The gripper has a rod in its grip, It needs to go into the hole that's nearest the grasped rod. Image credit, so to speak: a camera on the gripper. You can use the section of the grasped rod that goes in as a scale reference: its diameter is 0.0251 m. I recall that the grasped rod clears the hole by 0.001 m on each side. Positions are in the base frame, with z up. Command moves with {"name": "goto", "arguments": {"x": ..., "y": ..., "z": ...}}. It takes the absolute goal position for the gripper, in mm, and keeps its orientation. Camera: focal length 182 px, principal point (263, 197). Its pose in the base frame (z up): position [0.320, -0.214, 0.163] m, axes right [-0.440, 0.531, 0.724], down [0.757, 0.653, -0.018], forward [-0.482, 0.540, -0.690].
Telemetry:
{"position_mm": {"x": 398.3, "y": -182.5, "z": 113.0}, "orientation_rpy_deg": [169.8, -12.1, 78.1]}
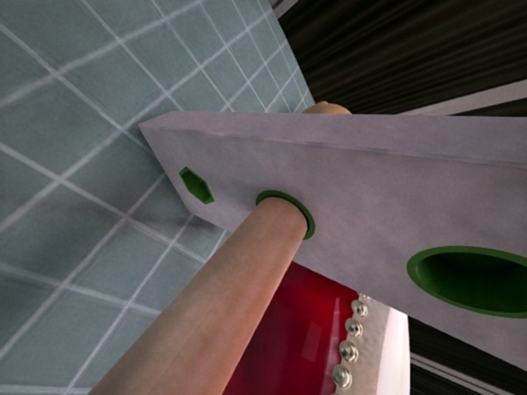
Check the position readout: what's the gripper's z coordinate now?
113.0 mm

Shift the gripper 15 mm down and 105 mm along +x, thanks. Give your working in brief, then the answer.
Now at {"x": 398.3, "y": -182.5, "z": 113.0}
Move by {"x": 105.0, "y": 0.0, "z": -15.0}
x: 398.3 + 105.0 = 503.3
y: -182.5 + 0.0 = -182.5
z: 113.0 - 15.0 = 98.0
Answer: {"name": "goto", "arguments": {"x": 503.3, "y": -182.5, "z": 98.0}}
